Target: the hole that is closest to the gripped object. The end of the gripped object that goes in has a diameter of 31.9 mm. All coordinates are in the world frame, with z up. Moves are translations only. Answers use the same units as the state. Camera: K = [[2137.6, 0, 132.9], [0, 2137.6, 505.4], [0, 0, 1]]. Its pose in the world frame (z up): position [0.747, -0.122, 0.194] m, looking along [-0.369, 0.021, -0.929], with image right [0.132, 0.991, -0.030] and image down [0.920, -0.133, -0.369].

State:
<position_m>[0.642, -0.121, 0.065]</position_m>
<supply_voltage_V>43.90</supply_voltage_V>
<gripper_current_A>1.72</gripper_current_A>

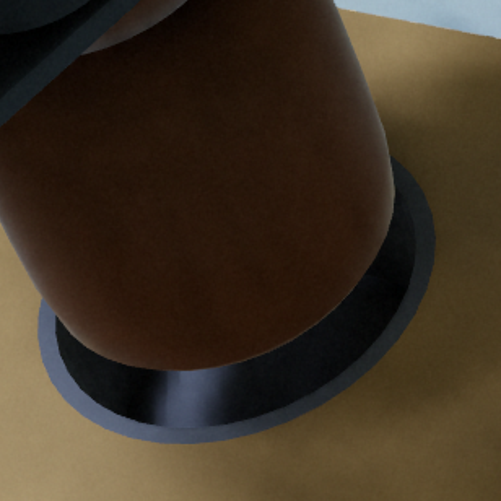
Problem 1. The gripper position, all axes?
[0.642, -0.121, 0.065]
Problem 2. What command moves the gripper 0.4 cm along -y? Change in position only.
[0.000, -0.004, 0.000]
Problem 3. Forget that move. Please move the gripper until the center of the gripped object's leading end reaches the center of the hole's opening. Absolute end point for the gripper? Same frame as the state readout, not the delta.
[0.642, -0.120, 0.059]
